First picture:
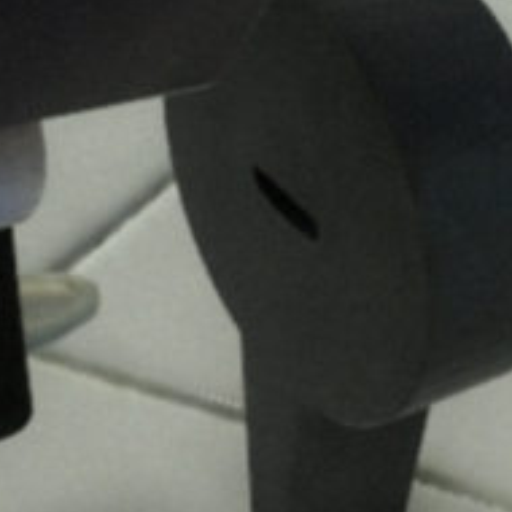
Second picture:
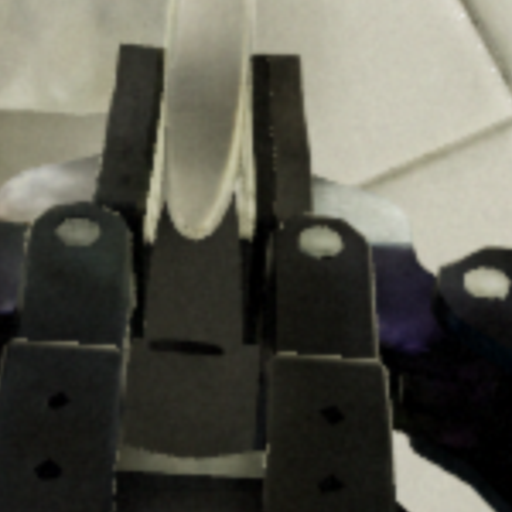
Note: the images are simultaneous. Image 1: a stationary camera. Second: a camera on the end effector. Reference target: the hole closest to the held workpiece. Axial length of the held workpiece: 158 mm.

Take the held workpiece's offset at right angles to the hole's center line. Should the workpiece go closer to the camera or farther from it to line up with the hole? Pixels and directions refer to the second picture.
Closer
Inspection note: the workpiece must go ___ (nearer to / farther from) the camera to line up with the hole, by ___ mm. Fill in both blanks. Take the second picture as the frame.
Nearer to, 4 mm
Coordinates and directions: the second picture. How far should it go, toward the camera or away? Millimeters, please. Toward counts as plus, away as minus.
+4 mm
